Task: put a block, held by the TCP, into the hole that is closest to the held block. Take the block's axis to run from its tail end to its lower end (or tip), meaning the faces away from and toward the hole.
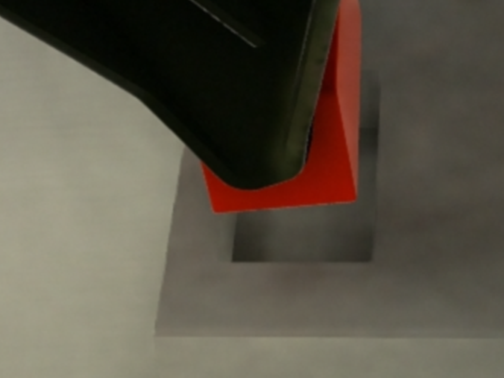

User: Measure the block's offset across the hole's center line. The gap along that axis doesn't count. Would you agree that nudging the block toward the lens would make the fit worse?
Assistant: Yes

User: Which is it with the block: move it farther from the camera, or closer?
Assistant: Move it farther from the camera, 8.2 mm.

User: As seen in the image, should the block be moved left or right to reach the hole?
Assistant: Right

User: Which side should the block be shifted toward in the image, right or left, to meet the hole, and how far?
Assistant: Right, 1.4 mm

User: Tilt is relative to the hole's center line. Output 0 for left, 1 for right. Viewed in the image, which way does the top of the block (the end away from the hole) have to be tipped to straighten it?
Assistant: 1

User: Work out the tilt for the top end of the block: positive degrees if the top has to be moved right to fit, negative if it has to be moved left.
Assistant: +5°
